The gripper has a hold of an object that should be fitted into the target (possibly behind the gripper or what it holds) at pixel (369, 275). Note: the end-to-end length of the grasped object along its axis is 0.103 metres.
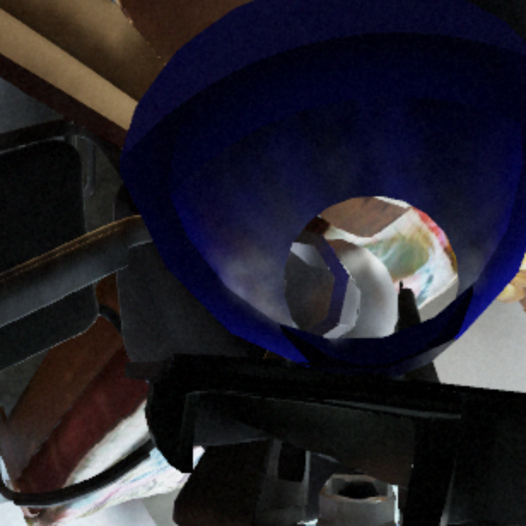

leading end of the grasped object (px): [285, 288]
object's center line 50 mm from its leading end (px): [341, 310]
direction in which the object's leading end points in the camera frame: [-0.12, -0.07, -0.99]
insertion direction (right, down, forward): [-0.12, -0.22, -0.97]
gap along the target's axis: 7.2 mm
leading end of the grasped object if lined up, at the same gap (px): [373, 295]
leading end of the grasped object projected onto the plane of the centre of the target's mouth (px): [265, 268]

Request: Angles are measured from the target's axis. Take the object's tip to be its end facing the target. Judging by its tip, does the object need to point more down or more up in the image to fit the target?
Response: up

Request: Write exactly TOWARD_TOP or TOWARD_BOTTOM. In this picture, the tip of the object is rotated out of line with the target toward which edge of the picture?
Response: TOWARD_BOTTOM

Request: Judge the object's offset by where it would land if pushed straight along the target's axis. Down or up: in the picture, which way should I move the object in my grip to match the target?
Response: down

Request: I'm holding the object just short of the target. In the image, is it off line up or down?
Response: up
